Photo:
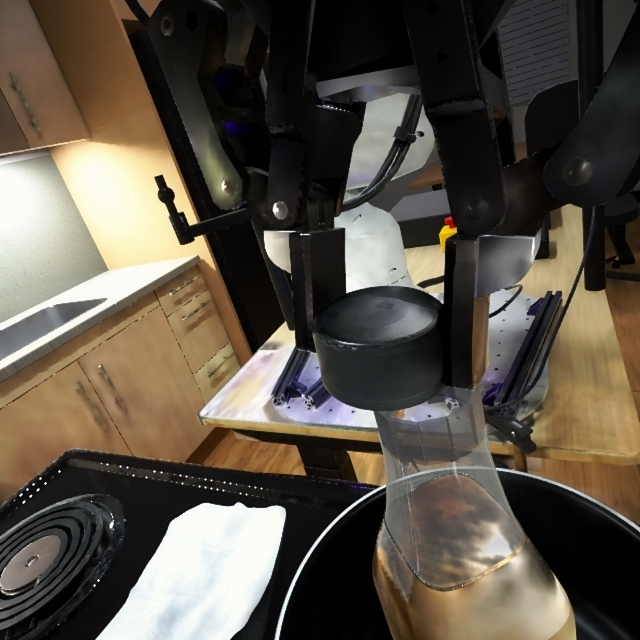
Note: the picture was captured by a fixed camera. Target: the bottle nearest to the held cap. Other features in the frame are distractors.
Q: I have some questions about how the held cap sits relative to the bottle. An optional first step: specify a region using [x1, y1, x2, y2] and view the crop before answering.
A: [250, 300, 530, 580]
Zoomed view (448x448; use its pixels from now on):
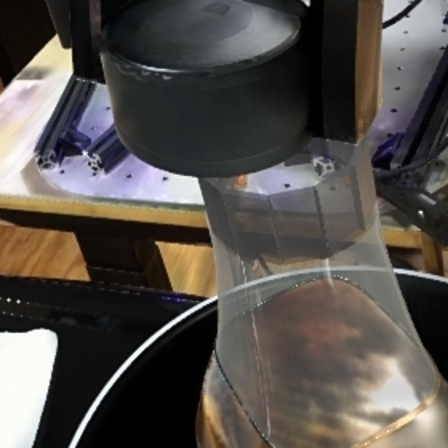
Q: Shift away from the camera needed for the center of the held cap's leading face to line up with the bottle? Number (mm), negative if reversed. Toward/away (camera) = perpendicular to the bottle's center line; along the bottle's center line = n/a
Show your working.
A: Bottom at [215, 111], bottle at [275, 142]
Gap along the axis ≈ 13.8 mm
Pushed straight on, it lands at [230, 170]
Its miss has a component of 18.9 px towards the camera
Scale that way ≈ 3.02 px/mm
Offset = 18.9 / 3.02 = 6.3 mm
=> 6.3
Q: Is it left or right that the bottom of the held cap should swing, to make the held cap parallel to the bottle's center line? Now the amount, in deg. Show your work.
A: Bottom at [215, 111]
10 mm back along its center line: [209, 65]
If it were straight, that would be at [203, 66]
The difference has a component of 5.8 px right
At about 5.54 px/mm, that's 5.8 / 5.54 = 1.0 mm
Its rear end leans asin(1.0 / 10) = 6° that way, so its bottom points left
=> 6 deg right
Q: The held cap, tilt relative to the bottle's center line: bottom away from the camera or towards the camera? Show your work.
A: If it were straight, the held cap would be seen about 58° from end-on
It's seen about 56° from end-on
Its rear end leans 58 - 56 = 2° towards the camera, so its bottom points away from the camera
=> Away
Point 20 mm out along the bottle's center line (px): [257, 56]
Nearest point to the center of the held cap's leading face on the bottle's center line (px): [263, 84]
